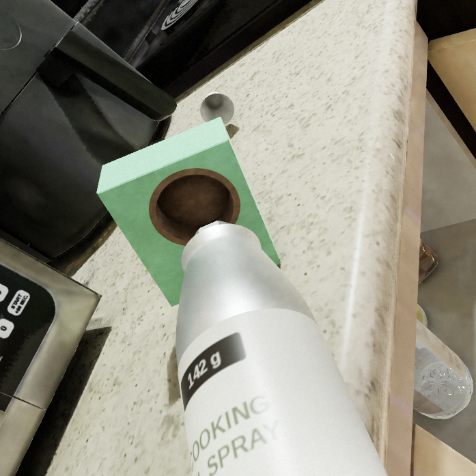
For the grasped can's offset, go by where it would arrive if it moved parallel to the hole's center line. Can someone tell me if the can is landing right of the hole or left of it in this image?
It's landing right of it.
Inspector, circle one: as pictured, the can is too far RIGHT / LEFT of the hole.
Right
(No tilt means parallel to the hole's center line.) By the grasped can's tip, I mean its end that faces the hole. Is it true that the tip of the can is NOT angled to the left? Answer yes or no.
no
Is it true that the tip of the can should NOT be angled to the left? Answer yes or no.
yes
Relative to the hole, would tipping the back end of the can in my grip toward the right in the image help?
No
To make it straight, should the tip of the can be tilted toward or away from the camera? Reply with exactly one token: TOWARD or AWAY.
AWAY
